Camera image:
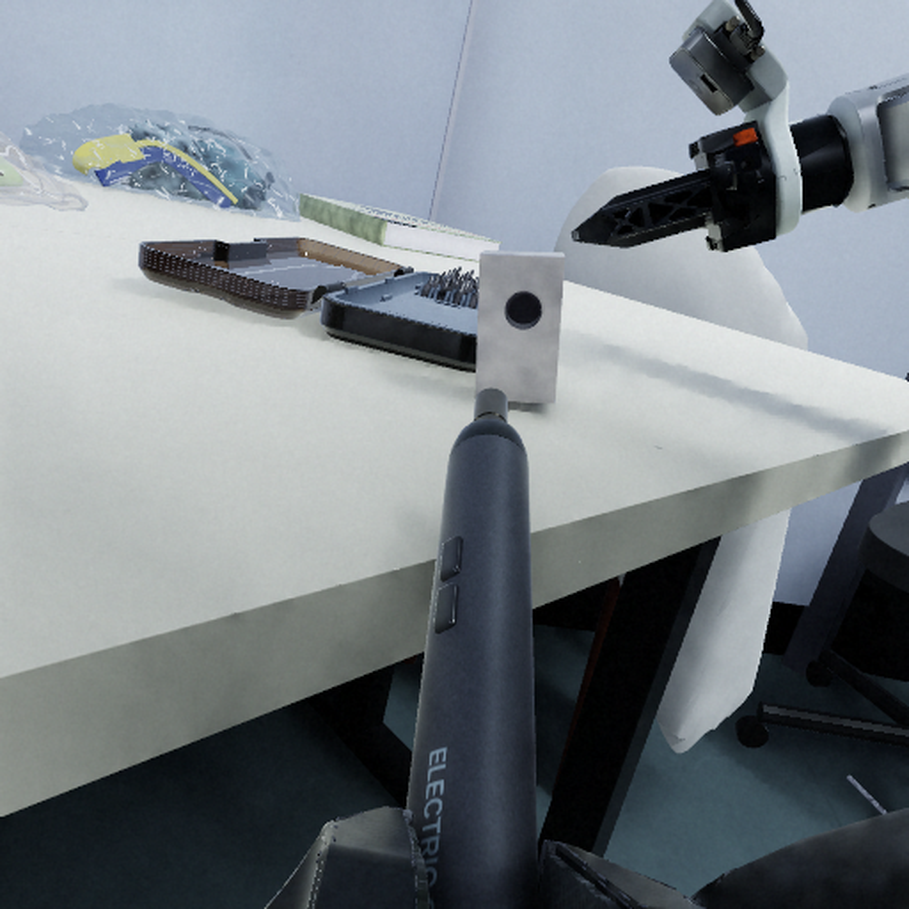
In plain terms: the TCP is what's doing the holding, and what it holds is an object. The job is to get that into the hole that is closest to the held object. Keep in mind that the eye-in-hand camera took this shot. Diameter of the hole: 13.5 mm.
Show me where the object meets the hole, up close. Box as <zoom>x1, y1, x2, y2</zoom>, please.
<zoom>370, 250, 630, 510</zoom>
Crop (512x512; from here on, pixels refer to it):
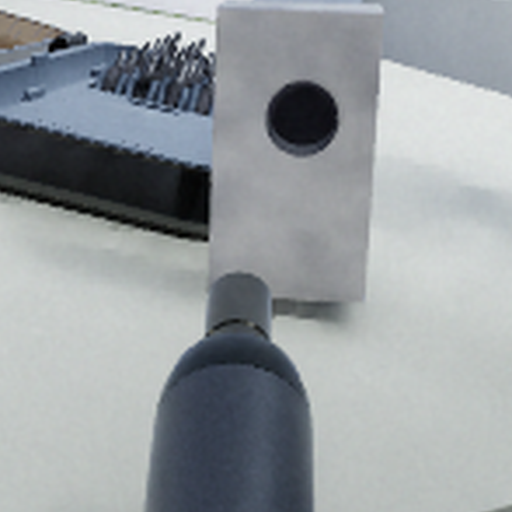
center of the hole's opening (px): (301, 119)
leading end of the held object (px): (239, 297)
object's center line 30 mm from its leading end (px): (231, 463)
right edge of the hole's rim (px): (339, 119)
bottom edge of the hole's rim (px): (300, 157)
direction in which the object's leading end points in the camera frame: [0.07, -0.60, 0.80]
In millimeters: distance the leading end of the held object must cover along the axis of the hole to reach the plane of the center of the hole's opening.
Can't tell exactly from nearly end-on: roughly 98 to 126 mm. A side view would settle it.
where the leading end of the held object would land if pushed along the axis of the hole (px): (273, 159)
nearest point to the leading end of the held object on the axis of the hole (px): (285, 235)
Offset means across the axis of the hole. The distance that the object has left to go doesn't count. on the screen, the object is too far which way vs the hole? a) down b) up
a
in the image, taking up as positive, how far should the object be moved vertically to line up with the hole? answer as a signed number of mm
+7.4 mm
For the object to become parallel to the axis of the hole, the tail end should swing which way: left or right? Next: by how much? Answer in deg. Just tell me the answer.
left, 1.9°
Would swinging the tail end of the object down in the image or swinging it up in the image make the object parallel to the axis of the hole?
up
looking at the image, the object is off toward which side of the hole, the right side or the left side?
the left side
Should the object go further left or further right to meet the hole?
right
